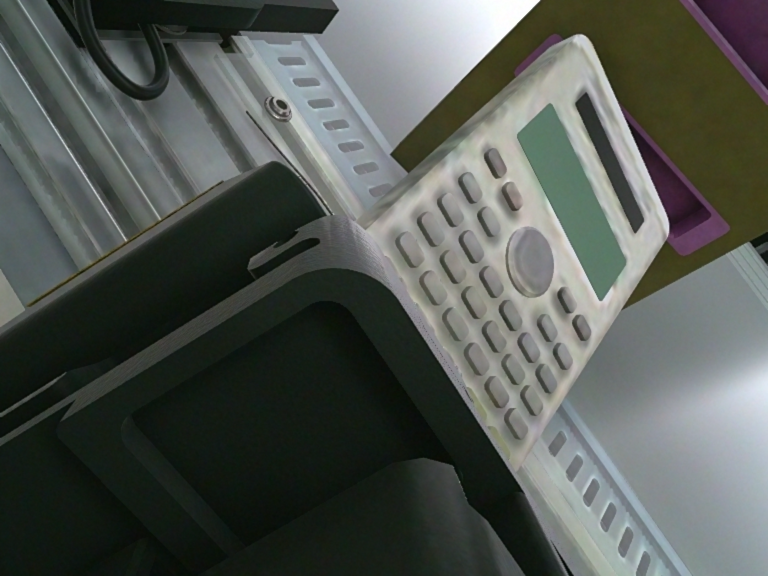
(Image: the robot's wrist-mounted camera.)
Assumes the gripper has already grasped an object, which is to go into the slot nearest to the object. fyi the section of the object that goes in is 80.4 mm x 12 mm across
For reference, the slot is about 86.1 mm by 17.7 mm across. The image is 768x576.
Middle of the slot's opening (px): x=623, y=151
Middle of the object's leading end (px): x=617, y=138
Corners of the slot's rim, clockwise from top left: x=531, y=86, x=567, y=53, x=713, y=216, x=672, y=240
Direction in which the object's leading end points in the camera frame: [0.59, -0.60, 0.54]
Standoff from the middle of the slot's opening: 18.1 mm
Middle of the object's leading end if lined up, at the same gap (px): x=620, y=170
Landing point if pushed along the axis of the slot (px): x=620, y=120

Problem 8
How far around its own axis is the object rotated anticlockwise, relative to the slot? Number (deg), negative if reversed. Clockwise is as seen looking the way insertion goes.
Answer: -16

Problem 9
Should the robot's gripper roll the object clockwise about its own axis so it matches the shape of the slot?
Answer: No

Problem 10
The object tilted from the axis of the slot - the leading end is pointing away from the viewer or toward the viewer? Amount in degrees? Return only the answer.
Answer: 8 degrees toward

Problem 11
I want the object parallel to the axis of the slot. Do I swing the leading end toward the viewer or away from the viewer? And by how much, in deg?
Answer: 8 degrees away

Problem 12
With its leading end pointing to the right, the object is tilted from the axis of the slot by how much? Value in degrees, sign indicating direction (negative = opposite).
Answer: 18

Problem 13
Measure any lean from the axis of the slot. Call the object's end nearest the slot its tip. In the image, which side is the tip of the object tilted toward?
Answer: Right

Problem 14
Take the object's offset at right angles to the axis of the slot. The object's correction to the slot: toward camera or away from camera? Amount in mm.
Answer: Away from camera, 12.2 mm.

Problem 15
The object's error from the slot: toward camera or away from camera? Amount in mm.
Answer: Toward camera, 12.2 mm.
